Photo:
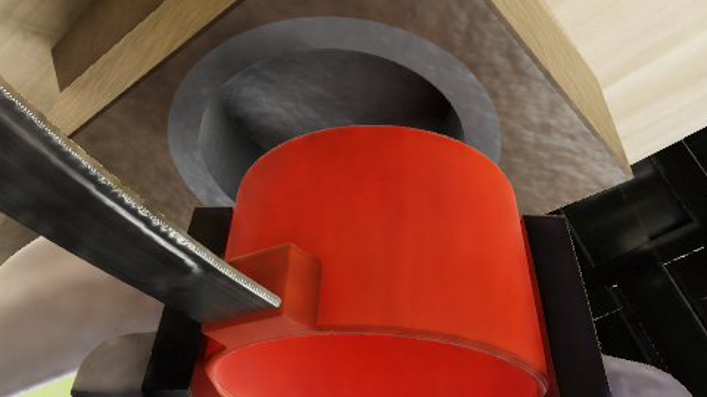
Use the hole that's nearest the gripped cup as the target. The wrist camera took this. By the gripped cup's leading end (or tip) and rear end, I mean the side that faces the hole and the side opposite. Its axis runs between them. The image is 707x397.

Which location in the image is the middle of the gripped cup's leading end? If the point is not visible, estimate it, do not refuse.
(372, 199)

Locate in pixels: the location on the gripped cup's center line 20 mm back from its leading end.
(371, 299)

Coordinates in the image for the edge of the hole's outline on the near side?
(331, 48)

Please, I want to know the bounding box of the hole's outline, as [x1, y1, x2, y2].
[199, 48, 465, 235]

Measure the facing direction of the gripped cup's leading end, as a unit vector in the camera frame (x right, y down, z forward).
[0.08, -0.79, 0.61]

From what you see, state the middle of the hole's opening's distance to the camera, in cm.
13.3 cm

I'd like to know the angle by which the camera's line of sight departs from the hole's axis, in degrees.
46

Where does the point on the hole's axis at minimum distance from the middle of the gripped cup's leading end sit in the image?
(326, 199)

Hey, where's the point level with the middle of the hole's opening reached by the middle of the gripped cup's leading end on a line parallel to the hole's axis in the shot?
(373, 155)

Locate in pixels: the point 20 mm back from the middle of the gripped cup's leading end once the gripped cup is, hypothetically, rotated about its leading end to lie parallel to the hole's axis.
(371, 291)

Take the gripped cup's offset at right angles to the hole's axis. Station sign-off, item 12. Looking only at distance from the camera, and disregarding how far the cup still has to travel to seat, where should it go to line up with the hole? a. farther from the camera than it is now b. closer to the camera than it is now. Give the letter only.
a

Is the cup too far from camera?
No

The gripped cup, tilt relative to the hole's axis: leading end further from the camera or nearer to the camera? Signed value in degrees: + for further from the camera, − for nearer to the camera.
-9

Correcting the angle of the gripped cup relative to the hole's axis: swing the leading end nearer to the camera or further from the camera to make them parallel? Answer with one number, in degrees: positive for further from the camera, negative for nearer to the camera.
+9
